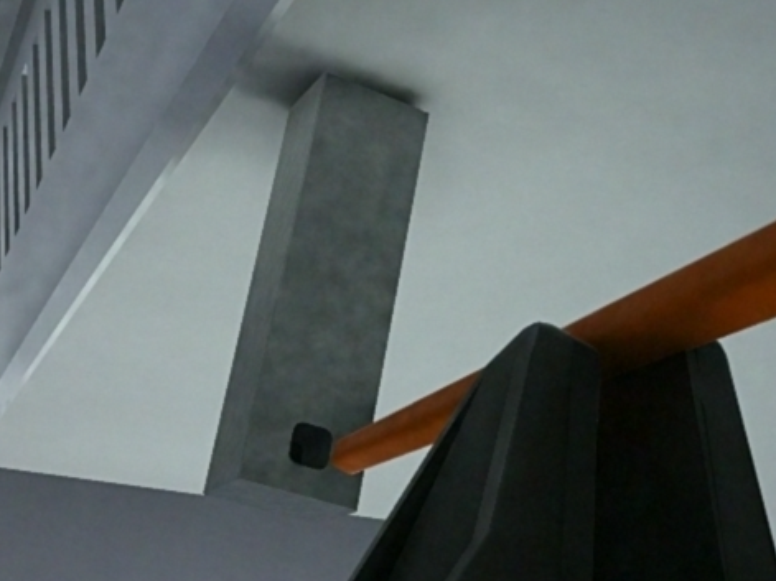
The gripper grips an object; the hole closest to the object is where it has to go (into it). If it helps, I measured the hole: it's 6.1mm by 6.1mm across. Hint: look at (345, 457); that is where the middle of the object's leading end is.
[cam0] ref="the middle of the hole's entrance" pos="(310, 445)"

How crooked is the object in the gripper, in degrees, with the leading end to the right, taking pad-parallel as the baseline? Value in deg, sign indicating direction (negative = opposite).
-2

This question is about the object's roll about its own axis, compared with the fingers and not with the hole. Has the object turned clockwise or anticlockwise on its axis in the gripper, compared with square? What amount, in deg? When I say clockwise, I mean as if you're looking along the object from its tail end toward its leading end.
Clockwise, 4°

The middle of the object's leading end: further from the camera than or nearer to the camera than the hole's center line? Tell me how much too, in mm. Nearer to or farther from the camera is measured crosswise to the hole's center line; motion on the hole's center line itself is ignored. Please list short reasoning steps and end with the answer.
Leading end at (345, 457), hole at (310, 445)
Gap along the axis ≈ 13.3 mm
Pushed straight in, it lands at (306, 472)
Its miss has a component of 13.7 px nearer to the camera
Scale that way ≈ 6.57 px/mm
Offset = 13.7 / 6.57 = 2.1 mm
Answer: Nearer, 2.1 mm

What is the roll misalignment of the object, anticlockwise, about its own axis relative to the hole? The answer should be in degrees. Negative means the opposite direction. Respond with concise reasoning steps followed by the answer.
Across its leading end, its midline runs from (332, 449) to (357, 464)
Matched to the hole, that would run from (331, 453) to (359, 461)
So it's rolled about 14° clockwise
Answer: -14

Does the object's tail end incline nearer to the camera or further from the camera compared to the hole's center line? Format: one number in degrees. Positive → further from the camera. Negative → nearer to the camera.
1
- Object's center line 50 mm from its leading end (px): (554, 365)
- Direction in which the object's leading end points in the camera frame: [-0.44, 0.28, 0.85]
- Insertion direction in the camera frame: [-0.44, 0.26, 0.86]
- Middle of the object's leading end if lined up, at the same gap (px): (349, 429)
